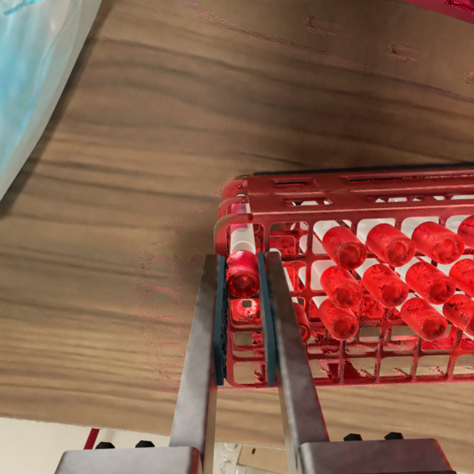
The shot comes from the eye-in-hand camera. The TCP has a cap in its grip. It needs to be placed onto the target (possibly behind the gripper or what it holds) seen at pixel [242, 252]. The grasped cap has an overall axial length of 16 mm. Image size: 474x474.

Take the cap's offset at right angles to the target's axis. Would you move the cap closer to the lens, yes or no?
Yes
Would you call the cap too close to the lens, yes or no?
No
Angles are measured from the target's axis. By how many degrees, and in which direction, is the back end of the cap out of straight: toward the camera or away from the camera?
4.8°, away from the camera
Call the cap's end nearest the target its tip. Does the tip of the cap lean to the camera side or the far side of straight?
It leans to the camera side, by 4.8°.
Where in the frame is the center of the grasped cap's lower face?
(242, 263)
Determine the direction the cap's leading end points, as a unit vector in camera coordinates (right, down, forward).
[-0.01, -0.48, 0.88]
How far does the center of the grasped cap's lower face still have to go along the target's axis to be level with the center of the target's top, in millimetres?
1.5 mm
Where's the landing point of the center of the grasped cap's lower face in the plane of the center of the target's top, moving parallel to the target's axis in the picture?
(242, 262)
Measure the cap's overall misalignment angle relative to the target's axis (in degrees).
4.8
